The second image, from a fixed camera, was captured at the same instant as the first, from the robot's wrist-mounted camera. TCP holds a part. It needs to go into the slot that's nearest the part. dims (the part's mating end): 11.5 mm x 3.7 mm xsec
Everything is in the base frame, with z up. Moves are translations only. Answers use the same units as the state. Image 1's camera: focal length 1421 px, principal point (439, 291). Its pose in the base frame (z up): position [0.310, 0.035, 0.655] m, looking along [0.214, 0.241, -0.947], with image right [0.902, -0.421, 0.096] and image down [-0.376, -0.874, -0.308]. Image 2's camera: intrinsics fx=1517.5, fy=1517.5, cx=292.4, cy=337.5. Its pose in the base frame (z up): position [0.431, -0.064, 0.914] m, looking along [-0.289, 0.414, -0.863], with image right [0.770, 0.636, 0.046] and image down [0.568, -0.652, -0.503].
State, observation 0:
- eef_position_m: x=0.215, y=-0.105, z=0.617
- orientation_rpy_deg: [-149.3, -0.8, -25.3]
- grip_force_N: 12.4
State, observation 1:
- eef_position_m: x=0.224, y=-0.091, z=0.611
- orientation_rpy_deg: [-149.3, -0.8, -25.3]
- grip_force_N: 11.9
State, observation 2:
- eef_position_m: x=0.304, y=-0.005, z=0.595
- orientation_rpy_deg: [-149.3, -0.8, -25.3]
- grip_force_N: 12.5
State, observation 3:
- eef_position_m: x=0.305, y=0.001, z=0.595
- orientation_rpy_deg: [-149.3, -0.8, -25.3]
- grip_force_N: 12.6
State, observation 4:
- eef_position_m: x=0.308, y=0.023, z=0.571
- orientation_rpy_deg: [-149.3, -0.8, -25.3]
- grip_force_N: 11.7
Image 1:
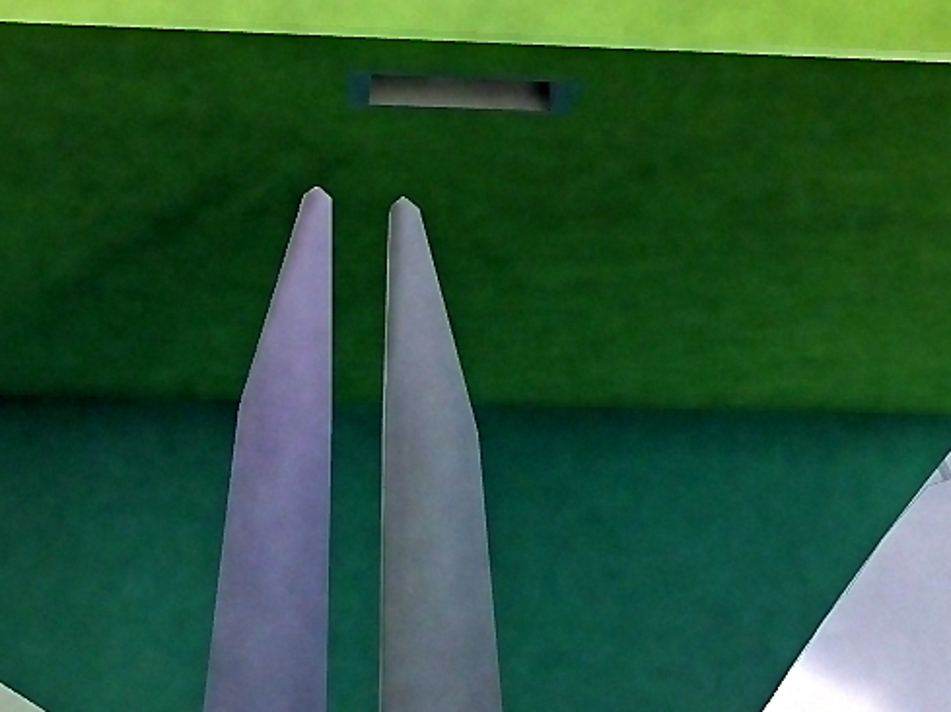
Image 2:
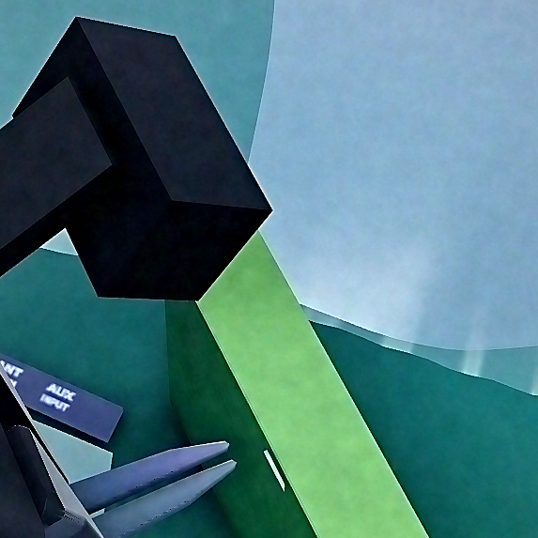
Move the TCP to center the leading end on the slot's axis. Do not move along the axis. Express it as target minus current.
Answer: x=0.006, y=-0.003, z=-0.002
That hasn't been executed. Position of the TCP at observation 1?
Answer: x=0.224, y=-0.091, z=0.611
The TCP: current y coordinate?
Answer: 0.023 m
